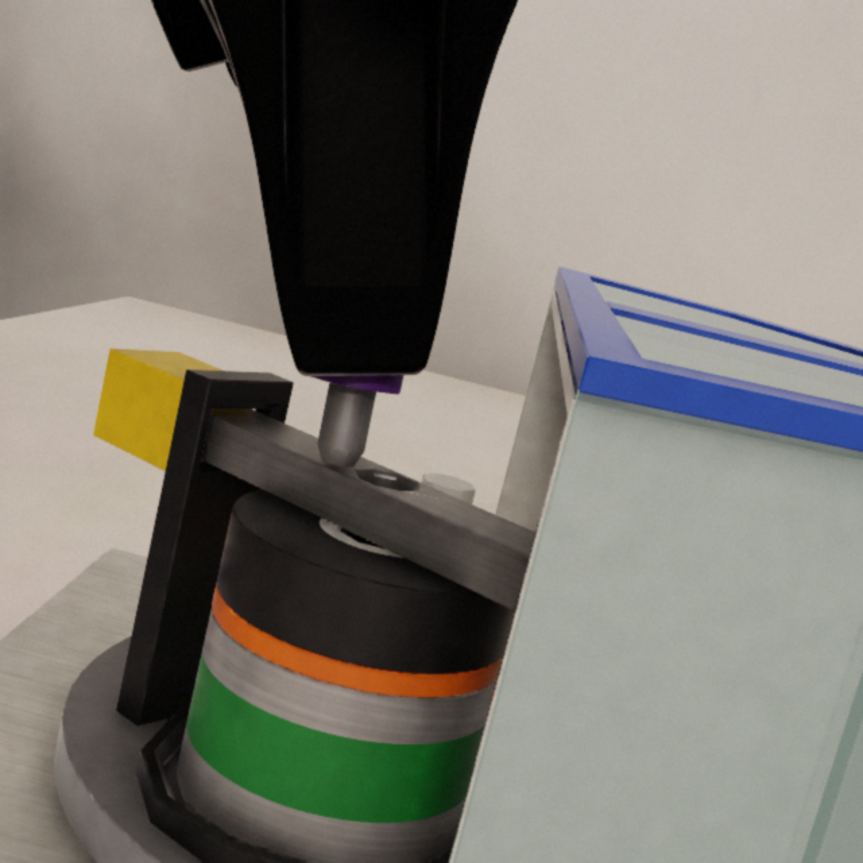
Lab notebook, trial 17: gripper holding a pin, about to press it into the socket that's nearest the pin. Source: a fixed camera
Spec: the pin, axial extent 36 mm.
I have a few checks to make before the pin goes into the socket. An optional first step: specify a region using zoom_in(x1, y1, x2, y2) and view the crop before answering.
zoom_in(210, 290, 520, 600)
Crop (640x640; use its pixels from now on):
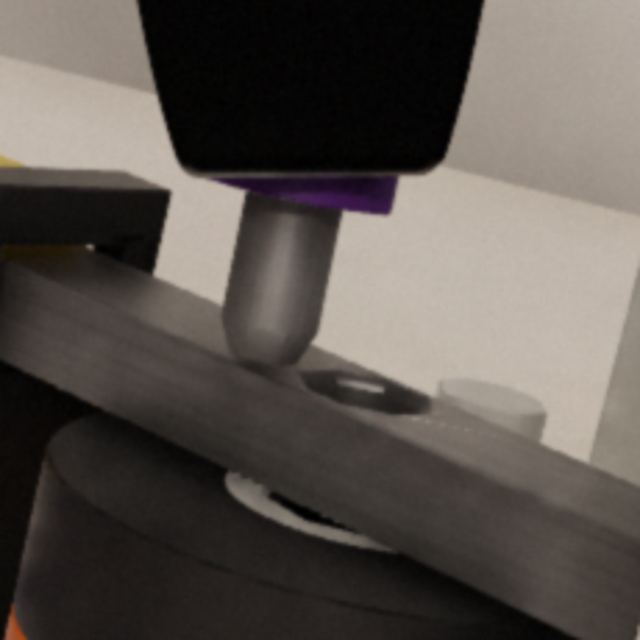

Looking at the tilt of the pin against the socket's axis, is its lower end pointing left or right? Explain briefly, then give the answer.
Lower end at [263, 359]
10 mm back along its center line: [286, 241]
If it were straight, that would be at [289, 243]
The difference has a component of 3.7 px left
At about 12.16 px/mm, that's 3.7 / 12.16 = 0.3 mm
Its top leans asin(0.3 / 10) = 2° that way, so its lower end points right
=> right

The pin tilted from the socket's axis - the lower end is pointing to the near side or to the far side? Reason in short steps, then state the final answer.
Lower end at [263, 359]
10 mm back along its center line: [286, 241]
If it were straight, that would be at [289, 243]
The difference has a component of 2.0 px to the far side
At about 2.29 px/mm, that's 2.0 / 2.29 = 0.9 mm
Its top leans asin(0.9 / 10) = 5° that way, so its lower end points to the near side
=> near side

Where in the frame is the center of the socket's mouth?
[365, 392]

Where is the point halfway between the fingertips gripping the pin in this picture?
[316, 140]

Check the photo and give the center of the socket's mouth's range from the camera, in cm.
22.7 cm

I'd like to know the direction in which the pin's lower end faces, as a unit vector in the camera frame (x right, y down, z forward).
[-0.20, 0.97, 0.11]

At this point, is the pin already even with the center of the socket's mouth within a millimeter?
yes

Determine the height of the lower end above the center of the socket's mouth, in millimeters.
0.9 mm

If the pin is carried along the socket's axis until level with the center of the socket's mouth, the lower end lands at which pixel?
[260, 369]

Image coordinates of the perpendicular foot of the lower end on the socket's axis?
[368, 382]

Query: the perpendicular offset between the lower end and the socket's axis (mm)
9.0 mm
